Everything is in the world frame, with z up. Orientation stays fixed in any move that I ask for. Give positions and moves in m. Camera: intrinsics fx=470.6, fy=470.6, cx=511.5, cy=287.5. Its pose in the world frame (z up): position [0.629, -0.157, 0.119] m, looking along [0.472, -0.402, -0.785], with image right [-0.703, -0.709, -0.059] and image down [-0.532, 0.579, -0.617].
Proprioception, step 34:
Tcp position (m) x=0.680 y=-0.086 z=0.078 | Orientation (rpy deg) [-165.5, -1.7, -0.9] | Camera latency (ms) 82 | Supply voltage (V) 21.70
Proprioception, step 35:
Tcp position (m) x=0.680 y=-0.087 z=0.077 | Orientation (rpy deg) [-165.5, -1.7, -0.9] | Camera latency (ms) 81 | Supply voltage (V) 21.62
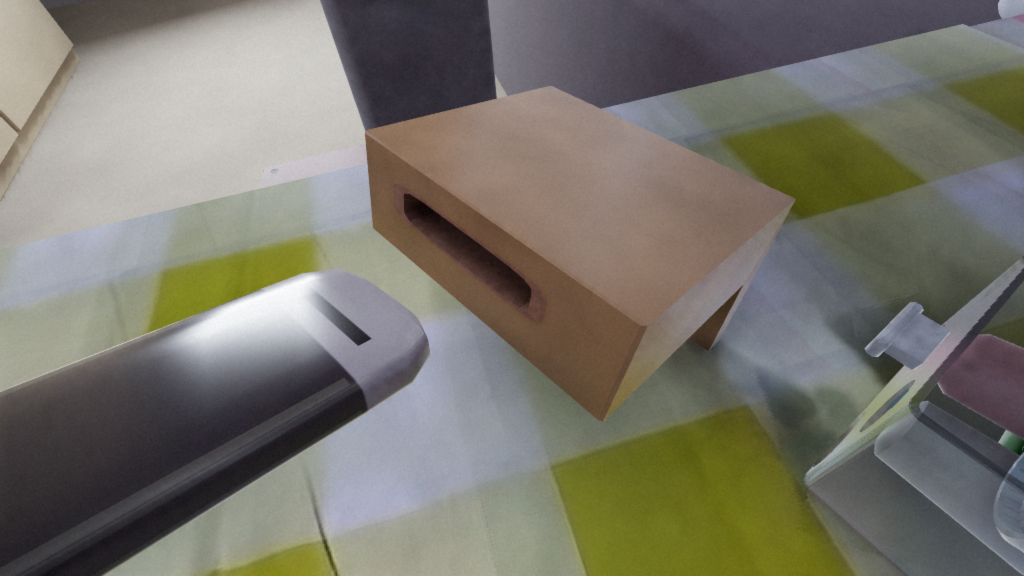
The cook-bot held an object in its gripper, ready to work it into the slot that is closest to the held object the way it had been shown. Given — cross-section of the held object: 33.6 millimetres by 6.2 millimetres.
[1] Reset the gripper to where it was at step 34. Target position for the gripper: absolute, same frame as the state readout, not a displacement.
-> x=0.680 y=-0.086 z=0.078

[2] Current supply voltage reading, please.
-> 21.62 V

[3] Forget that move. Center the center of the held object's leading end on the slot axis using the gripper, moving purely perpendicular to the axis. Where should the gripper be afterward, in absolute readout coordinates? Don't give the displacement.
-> x=0.680 y=-0.088 z=0.082
